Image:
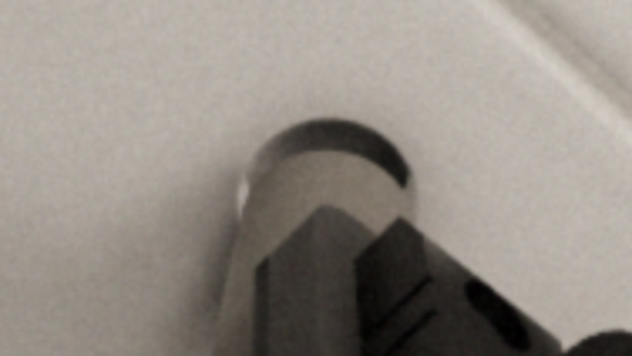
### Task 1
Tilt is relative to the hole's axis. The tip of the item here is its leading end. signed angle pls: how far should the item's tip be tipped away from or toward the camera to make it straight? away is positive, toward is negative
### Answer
+8°
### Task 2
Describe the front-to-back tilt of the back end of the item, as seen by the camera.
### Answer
Leaning away from the camera
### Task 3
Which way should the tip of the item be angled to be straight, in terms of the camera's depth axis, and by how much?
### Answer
Away from the camera, 8°
